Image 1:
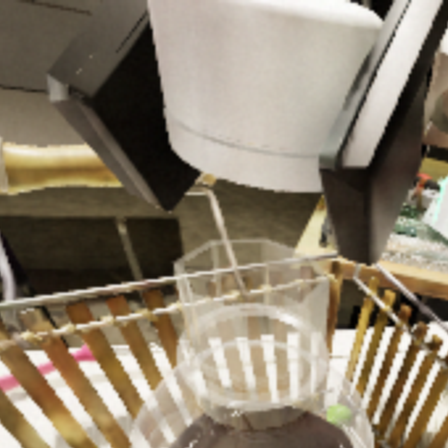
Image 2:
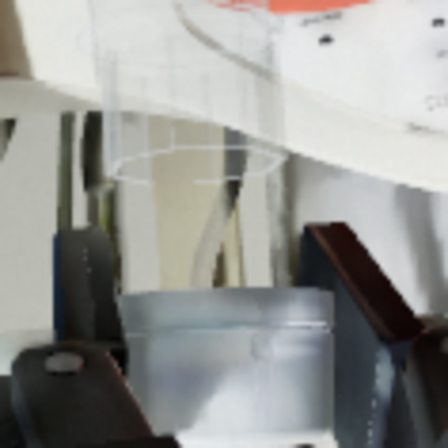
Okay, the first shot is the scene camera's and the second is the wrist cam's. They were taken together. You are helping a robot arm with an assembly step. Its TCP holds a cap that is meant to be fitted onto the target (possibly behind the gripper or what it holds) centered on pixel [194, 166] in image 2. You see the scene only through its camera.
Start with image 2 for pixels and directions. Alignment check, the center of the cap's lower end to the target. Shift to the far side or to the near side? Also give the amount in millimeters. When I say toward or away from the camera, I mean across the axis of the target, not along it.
Far side, 6.5 mm

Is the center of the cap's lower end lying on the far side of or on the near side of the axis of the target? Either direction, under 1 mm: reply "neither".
Near side

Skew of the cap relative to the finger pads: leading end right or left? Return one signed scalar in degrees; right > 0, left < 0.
1.2

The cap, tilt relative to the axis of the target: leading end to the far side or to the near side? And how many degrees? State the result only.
Near side, 1.0°
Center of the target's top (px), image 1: x=254, y=272
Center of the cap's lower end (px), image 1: x=277, y=151
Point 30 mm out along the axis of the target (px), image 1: x=244, y=71
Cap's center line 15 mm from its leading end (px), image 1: x=272, y=32
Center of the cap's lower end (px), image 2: x=218, y=296
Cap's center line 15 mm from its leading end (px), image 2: x=220, y=409
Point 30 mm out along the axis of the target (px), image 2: x=206, y=380
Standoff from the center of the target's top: 19.1 mm
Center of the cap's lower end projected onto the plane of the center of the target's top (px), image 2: x=209, y=156
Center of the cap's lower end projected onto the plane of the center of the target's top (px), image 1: x=277, y=258

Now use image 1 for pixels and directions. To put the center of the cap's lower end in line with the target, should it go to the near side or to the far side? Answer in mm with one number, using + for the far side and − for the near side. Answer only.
-5.4

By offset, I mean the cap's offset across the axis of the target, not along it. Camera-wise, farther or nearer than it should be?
Farther
